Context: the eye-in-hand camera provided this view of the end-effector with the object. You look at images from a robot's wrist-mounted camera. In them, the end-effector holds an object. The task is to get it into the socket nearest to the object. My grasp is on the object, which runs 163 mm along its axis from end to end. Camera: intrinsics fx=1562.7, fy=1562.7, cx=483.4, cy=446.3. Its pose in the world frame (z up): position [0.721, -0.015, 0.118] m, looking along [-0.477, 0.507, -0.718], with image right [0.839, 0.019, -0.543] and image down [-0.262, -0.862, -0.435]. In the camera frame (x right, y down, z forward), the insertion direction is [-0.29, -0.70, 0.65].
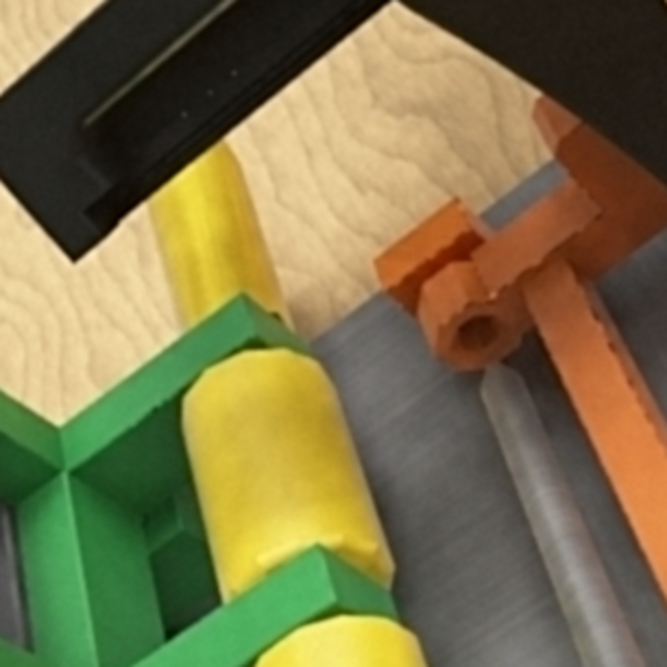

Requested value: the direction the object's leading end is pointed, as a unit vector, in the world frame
[-0.41, 0.87, -0.25]

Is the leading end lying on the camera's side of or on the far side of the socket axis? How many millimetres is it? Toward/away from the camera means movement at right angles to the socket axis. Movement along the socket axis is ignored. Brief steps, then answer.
Leading end at (495, 369), socket at (479, 336)
Gap along the axis ≈ 4.8 mm
Pushed straight in, it lands at (485, 346)
Its miss has a component of 11.4 px away from the camera
Scale that way ≈ 4.85 px/mm
Offset = 11.4 / 4.85 = 2.4 mm
=> far side, 2.4 mm

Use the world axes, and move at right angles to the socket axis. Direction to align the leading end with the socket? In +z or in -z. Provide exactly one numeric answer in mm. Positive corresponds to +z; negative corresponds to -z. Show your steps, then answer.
Move right ≈ -0.1 mm, along [0.89, 0.35, -0.30]
Move away from the camera ≈ -2.4 mm, along [-0.28, -0.11, -0.95]
z: -0.1 × -0.3 + -2.4 × -0.95 = 2.3 mm
=> 2.3

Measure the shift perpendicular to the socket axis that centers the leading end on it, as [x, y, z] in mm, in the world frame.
[0.5, 0.2, 2.3]

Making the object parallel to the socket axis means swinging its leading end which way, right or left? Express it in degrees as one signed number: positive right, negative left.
-1

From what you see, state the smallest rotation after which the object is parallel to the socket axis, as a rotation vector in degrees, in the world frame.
[14, 5, -4]

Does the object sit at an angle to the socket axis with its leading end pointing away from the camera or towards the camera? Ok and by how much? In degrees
away, 15 degrees

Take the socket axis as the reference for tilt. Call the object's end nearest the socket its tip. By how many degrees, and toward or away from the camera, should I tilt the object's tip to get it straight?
15 degrees, toward the camera.

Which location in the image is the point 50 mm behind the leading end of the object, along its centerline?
(581, 584)

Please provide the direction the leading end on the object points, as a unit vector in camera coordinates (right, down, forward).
[-0.19, -0.54, 0.82]
